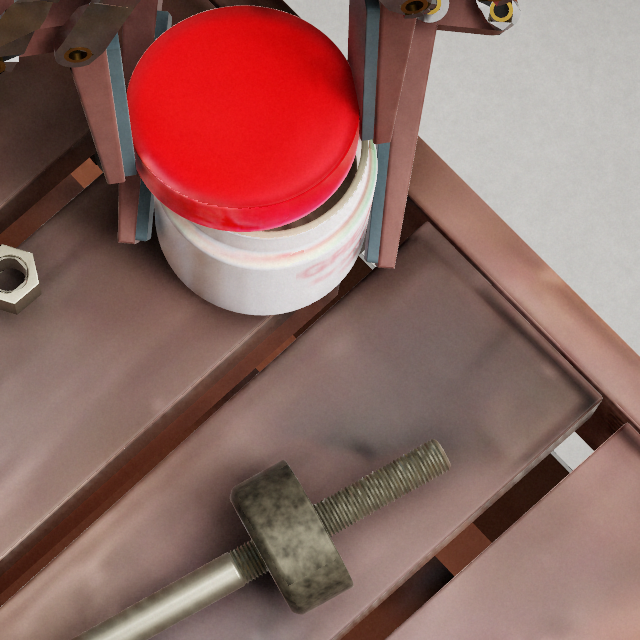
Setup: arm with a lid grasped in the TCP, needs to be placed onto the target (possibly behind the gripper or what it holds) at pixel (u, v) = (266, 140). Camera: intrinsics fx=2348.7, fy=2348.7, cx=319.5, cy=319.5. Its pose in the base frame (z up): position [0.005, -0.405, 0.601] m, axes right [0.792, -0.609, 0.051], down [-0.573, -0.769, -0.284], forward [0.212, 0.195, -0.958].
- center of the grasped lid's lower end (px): (243, 130)
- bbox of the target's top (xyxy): [163, 45, 368, 238]
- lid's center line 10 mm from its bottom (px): (242, 109)
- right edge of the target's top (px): (370, 148)
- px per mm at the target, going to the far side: 3.8
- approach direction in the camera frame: [-0.05, 0.28, 0.96]
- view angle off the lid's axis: 29°
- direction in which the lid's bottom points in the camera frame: [0.00, 0.42, 0.91]
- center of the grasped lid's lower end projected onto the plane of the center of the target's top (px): (243, 143)
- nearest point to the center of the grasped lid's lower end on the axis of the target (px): (267, 127)

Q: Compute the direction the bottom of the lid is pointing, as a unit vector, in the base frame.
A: [-0.05, -0.14, -0.99]

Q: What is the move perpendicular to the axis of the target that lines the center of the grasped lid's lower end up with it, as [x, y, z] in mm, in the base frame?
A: [5.2, -2.8, 0.0]

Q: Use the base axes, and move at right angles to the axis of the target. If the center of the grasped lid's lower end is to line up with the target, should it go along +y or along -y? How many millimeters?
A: -y, 2.8 mm

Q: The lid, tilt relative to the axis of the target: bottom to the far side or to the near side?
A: near side

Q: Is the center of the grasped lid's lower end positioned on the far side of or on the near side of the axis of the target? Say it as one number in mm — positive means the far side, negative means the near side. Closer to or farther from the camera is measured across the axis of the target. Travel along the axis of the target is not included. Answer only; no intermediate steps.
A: -1.3

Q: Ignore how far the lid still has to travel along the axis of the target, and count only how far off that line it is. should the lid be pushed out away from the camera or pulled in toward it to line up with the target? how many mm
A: pushed out away from the camera, 1.3 mm
